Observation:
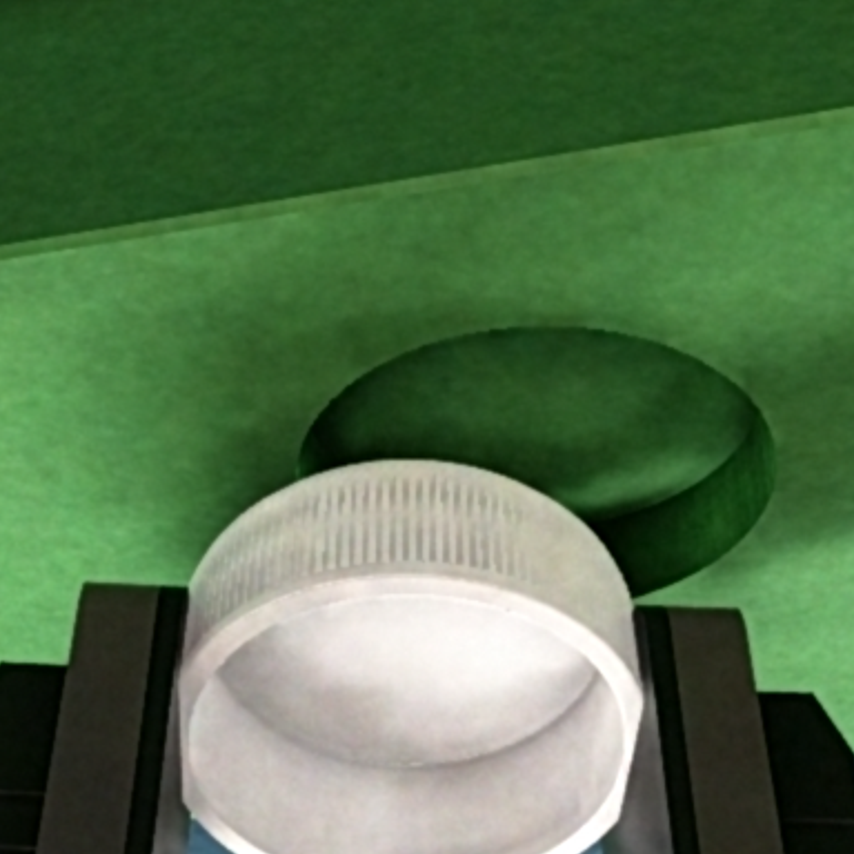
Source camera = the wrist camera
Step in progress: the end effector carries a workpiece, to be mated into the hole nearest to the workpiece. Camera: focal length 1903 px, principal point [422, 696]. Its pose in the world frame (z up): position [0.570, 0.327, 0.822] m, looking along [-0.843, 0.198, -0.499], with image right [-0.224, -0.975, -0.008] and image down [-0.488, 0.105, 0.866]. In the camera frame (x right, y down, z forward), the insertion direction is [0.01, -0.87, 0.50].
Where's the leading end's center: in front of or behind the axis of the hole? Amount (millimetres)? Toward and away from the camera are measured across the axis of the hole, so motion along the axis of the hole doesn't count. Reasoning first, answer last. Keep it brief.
Leading end at [407, 615], hole at [535, 485]
Gap along the axis ≈ 6.2 mm
Pushed straight in, it lands at [408, 543]
Its miss has a component of 57.1 px away from the viewer
Scale that way ≈ 8.17 px/mm
Offset = 57.1 / 8.17 = 7.0 mm
Final answer: 7.0 mm behind
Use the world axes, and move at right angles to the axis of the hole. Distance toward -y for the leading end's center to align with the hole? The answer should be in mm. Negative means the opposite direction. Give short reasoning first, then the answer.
Move to the right ≈ 9.0 mm, along [-0.20, -0.98, 0.00]
Move away from the viewer ≈ -7.0 mm, along [-0.98, 0.20, 0.00]
y: 9.0 × -0.98 + -7.0 × 0.2 = -10.2 mm
Final answer: 10.2
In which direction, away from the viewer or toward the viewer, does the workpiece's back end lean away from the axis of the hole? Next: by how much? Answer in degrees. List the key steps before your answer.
Leading end at [407, 615]
10 mm back along its center line: [407, 718]
If it were straight, that would be at [405, 739]
The difference has a component of 16.6 px toward the viewer
At about 7.13 px/mm, that's 16.6 / 7.13 = 2.3 mm
Its back end leans asin(2.3 / 10) = 13° that way, so its leading end points away from the viewer
Final answer: 13° toward
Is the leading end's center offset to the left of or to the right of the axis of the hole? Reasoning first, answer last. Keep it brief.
Leading end at [407, 615], hole at [535, 485]
Gap along the axis ≈ 6.2 mm
Pushed straight in, it lands at [408, 543]
Its miss has a component of 126.9 px to the left
Scale that way ≈ 14.05 px/mm
Offset = 126.9 / 14.05 = 9.0 mm
Final answer: left
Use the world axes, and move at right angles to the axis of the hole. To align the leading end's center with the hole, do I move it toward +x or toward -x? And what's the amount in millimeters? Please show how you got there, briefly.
Move to the right ≈ 9.0 mm, along [-0.20, -0.98, 0.00]
Move away from the viewer ≈ -7.0 mm, along [-0.98, 0.20, 0.00]
x: 9.0 × -0.2 + -7.0 × -0.98 = 5.1 mm
Final answer: 5.1 mm +x
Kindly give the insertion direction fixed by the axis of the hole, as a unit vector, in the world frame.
[0.00, 0.00, -1.00]
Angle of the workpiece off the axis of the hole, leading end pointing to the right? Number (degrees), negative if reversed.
-1
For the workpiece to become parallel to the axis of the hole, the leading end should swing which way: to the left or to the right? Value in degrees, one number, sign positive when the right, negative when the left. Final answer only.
1
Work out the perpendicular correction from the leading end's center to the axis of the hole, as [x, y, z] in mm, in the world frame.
[5.0, -10.2, 0.0]
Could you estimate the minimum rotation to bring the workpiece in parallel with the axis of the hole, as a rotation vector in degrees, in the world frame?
[-4, -13, 0]
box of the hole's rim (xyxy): [296, 326, 777, 613]
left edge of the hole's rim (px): [297, 487]
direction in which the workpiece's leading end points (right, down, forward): [-0.01, -0.73, 0.69]
